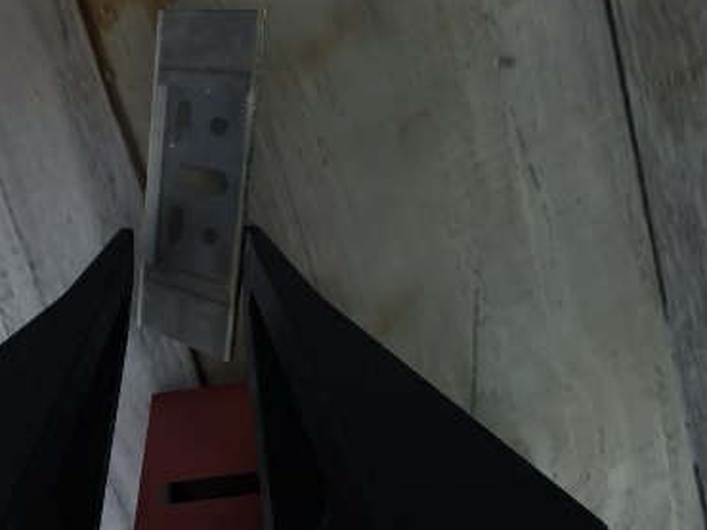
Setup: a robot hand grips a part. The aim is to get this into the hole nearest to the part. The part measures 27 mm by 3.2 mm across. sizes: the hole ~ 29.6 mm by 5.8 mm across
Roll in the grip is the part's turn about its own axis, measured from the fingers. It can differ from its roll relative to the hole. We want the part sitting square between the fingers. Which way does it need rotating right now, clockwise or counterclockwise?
It needs rotating counterclockwise, by 29°.
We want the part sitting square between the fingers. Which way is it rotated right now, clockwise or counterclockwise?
Right now it's rotated clockwise, by 29°.
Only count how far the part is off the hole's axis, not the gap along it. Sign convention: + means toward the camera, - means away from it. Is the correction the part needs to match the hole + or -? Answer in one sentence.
The correction is +.
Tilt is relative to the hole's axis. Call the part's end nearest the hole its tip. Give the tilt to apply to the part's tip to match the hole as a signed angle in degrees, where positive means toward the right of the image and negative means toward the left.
+14°
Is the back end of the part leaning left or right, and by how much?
Right, 14°
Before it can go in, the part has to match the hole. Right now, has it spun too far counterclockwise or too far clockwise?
clockwise
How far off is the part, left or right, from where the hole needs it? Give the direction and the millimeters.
4.7 mm left
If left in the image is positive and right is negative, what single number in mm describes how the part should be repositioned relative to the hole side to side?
-4.7 mm
